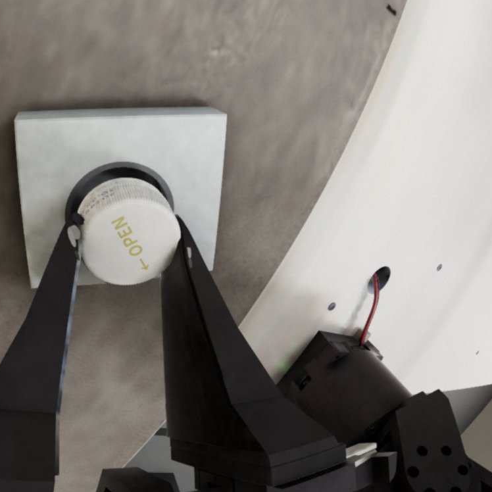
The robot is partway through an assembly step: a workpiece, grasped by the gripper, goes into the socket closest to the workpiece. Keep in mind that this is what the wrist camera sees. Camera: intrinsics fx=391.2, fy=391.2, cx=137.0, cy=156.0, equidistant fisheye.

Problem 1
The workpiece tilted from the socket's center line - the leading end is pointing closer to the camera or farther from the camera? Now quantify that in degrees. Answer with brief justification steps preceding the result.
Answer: If it were straight, the workpiece would be seen about 28° from end-on
It's seen about 30° from end-on
Its rear end leans 30 - 28 = 2° farther from the camera, so its leading end points closer to the camera
Answer: Closer, 2°
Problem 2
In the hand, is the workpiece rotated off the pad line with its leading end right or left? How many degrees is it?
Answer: Right, 1°
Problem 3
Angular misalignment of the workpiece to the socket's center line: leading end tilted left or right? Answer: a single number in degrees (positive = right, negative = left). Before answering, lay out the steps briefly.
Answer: Leading end at (123, 220)
10 mm back along its center line: (128, 236)
If it were straight, that would be at (128, 235)
The difference has a component of 1.1 px left
At about 3.39 px/mm, that's 1.1 / 3.39 = 0.3 mm
Its rear end leans asin(0.3 / 10) = 2° that way, so its leading end points right
Answer: 2
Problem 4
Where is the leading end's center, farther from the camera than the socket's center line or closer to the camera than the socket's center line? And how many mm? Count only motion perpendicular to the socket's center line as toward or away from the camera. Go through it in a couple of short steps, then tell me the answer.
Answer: Leading end at (123, 220), socket at (120, 214)
Gap along the axis ≈ 11.6 mm
Pushed straight in, it lands at (117, 206)
Its miss has a component of 9.2 px closer to the camera
Scale that way ≈ 2.59 px/mm
Offset = 9.2 / 2.59 = 3.6 mm
Answer: Closer, 3.6 mm
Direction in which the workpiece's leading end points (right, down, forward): [-0.19, -0.33, 0.93]
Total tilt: 3°
